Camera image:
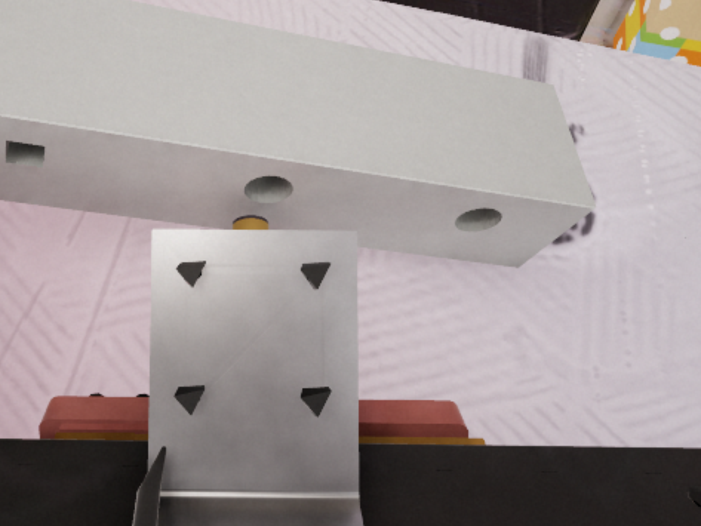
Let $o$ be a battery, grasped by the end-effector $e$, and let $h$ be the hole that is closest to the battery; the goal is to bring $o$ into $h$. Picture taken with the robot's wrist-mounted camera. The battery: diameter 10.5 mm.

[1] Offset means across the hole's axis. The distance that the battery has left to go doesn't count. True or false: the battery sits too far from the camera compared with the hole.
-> True

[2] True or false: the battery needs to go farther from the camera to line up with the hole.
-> False

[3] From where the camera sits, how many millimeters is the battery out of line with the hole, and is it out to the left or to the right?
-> 5 mm, to the left

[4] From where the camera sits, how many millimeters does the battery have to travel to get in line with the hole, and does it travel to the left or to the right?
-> 5 mm, to the right

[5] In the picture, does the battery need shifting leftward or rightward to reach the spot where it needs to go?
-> It needs shifting rightward.
